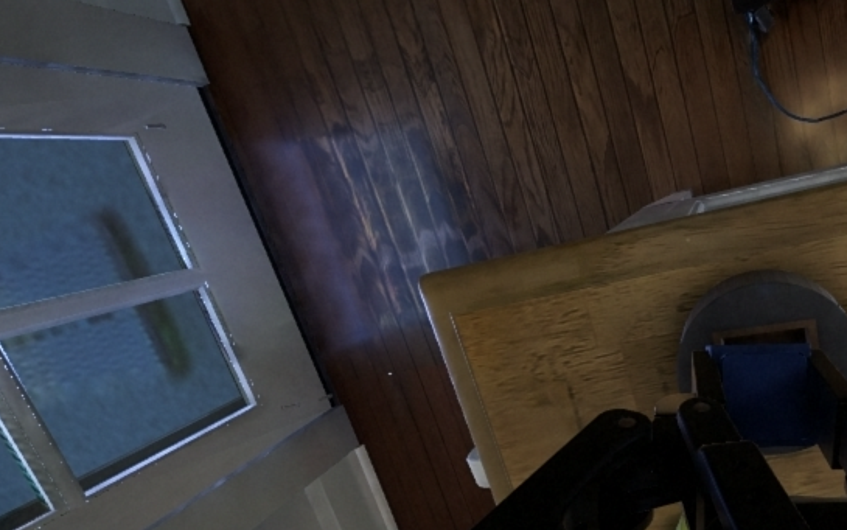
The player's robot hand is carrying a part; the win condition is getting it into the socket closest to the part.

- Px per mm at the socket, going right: 2.6
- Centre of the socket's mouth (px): (769, 373)

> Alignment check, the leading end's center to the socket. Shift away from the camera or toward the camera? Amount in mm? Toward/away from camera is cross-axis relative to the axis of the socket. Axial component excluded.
Away, 3.4 mm
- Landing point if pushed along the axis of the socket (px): (749, 367)
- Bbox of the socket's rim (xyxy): [720, 326, 818, 416]
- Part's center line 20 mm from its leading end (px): (763, 395)
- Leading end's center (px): (751, 389)
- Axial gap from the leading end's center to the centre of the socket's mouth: 19.1 mm

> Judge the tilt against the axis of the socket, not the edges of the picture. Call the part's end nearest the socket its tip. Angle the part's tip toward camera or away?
toward

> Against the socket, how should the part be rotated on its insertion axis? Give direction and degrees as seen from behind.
Anticlockwise 8°

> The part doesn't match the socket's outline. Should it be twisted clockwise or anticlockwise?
anticlockwise

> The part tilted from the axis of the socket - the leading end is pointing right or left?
Left

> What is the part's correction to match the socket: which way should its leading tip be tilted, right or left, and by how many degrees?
Right, 10 degrees
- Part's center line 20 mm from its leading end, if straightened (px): (755, 419)
